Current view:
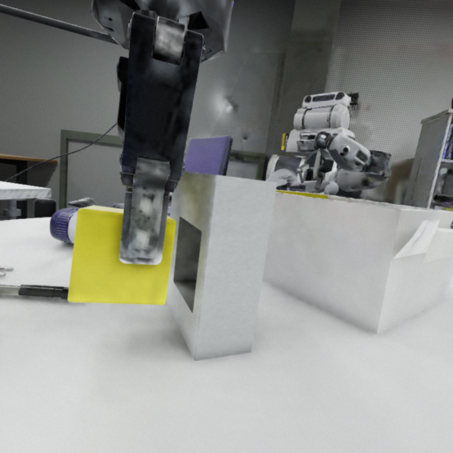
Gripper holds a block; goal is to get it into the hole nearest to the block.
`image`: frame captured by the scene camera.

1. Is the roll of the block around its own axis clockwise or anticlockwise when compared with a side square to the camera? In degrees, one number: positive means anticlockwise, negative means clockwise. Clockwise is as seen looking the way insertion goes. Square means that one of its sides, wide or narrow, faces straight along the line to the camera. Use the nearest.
-11
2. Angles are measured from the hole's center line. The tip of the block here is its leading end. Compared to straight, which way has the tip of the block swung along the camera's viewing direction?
Toward the camera
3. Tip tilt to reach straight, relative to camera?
5° away from the camera.
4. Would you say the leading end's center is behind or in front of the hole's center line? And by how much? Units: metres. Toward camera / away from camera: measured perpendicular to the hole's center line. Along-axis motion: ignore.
Hard to tell from this view: somewhere between 0.009 m in front and 0.001 m behind. A closer look or another angle would help.
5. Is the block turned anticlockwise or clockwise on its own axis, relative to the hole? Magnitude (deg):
anticlockwise, 6°
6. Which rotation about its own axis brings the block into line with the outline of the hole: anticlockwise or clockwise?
clockwise
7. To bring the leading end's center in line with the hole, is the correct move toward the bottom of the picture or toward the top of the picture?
down
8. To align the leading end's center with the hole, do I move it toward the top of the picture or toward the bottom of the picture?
down
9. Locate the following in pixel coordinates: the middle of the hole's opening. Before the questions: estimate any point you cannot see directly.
(185, 260)
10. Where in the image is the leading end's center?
(166, 254)
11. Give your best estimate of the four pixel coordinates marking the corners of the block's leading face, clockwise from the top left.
(167, 214), (177, 220), (165, 306), (158, 281)
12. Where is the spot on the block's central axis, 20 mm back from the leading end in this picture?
(133, 252)
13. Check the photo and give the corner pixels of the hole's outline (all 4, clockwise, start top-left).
(179, 215), (201, 231), (192, 314), (173, 281)
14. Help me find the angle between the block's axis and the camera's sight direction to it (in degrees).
83°
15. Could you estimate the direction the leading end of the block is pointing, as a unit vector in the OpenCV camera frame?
[0.94, 0.12, 0.32]
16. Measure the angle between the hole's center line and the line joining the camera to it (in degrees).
74°
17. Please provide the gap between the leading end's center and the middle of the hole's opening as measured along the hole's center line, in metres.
0.013 m
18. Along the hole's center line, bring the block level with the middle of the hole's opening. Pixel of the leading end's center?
(186, 255)
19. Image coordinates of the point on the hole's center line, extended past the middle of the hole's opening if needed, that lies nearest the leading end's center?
(166, 260)
